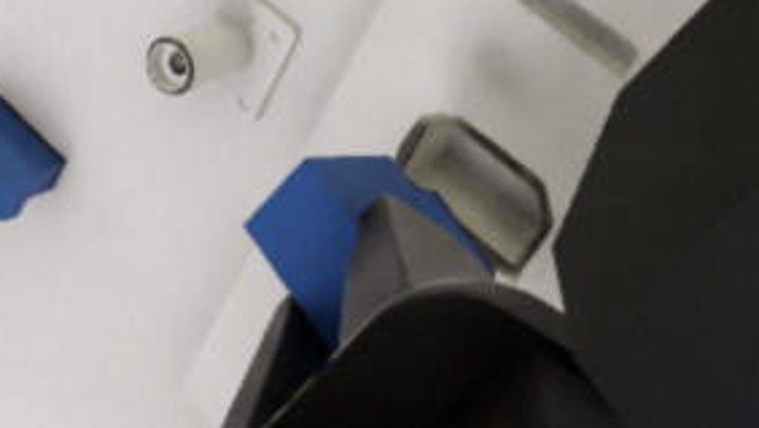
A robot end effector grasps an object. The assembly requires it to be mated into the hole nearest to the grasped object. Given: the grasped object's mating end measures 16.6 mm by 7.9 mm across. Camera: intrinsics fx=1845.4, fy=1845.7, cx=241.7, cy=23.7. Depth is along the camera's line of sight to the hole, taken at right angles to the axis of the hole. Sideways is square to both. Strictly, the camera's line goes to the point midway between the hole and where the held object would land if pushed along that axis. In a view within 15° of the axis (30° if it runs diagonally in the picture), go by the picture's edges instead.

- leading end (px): (444, 250)
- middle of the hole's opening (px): (473, 188)
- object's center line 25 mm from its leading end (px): (329, 262)
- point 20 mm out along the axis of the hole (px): (392, 233)
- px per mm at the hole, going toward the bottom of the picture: 7.7
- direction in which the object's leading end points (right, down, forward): [0.60, 0.04, 0.80]
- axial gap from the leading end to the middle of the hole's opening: 16 mm
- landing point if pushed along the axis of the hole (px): (506, 213)
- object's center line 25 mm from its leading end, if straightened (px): (331, 316)
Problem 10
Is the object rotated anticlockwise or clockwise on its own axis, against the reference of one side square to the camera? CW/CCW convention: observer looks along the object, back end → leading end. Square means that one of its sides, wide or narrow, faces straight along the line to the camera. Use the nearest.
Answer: anticlockwise
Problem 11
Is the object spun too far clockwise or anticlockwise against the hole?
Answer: clockwise
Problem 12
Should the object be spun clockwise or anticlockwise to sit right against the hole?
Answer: anticlockwise
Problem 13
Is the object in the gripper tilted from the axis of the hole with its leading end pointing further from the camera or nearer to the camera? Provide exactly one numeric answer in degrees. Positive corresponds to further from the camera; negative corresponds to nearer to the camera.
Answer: 7.0
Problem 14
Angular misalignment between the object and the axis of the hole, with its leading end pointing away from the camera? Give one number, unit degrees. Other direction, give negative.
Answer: 7.0
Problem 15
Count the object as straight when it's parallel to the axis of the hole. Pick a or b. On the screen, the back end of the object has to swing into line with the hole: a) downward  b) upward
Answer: a
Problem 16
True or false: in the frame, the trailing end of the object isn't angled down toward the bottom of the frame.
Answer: True
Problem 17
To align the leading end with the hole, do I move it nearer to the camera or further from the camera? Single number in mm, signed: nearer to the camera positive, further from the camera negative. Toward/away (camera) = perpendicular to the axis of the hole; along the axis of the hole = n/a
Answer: -3
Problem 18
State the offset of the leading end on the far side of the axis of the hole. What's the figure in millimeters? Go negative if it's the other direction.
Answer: -3
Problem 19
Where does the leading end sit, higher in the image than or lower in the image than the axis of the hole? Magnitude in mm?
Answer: lower, 5 mm
